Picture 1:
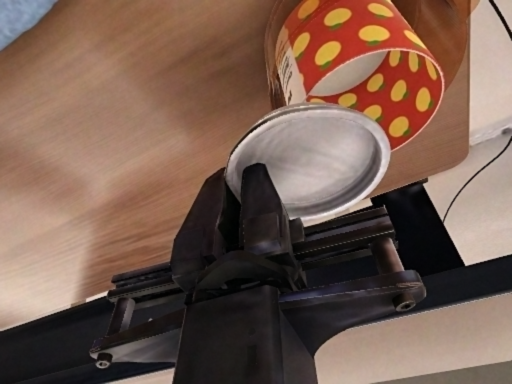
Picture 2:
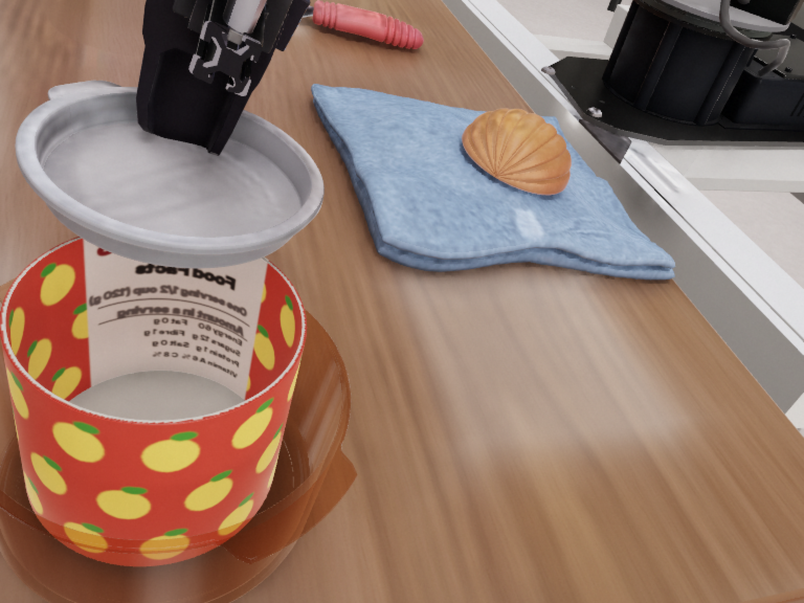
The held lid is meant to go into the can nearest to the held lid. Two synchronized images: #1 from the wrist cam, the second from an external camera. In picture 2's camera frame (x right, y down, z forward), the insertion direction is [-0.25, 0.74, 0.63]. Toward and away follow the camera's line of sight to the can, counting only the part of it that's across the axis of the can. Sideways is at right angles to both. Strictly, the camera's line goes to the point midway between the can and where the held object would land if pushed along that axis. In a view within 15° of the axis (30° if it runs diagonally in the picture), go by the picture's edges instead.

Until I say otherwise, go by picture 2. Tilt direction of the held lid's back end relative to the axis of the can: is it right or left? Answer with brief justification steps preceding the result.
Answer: Leading end at [179, 190]
10 mm back along its center line: [184, 154]
If it were straight, that would be at [181, 154]
The difference has a component of 2.5 px right
At about 4.61 px/mm, that's 2.5 / 4.61 = 0.5 mm
Its back end leans asin(0.5 / 10) = 3° that way, so its leading end points left
Answer: Right
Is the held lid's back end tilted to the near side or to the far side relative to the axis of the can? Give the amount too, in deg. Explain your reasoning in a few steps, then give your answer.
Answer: Leading end at [179, 190]
10 mm back along its center line: [184, 154]
If it were straight, that would be at [181, 154]
The difference has a component of 0.2 px to the far side
At about 2.28 px/mm, that's 0.2 / 2.28 = 0.1 mm
Its back end leans asin(0.1 / 10) = 1° that way, so its leading end points to the near side
Answer: Far side, 1°
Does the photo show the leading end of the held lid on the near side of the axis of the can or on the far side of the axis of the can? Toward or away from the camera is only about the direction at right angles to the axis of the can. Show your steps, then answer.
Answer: Picture 2: leading end at [179, 190], can at [164, 309]
Picture 1: leading end at [303, 159], can at [366, 116]
Let g be the gap along the axis, d the offset away from picture 2's camera, and s the offset to the right in picture 2
s ≈ 1.9 mm
In picture 2 it looks 28.5 mm out along the axis: 0.73 g + 0.68 d - 0.01 s = 28.5
In picture 1 it looks -29.6 mm across the axis (right is positive): -0.99 d + 0.13 s = -29.6
Solving: g = 11.0 mm, d = 30.1 mm
Answer: Far side
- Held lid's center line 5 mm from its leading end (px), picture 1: [305, 168]
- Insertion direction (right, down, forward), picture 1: [-0.11, -0.81, 0.58]
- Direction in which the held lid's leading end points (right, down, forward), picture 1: [-0.08, -0.78, 0.62]
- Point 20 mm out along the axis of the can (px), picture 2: [168, 236]
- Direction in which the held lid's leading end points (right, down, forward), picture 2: [-0.30, 0.74, 0.60]
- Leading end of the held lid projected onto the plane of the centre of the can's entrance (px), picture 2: [177, 227]
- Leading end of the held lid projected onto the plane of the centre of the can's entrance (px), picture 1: [298, 140]
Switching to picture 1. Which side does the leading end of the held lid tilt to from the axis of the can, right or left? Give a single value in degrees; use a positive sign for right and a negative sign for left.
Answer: 0
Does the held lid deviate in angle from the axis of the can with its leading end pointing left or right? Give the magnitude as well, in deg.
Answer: 0°
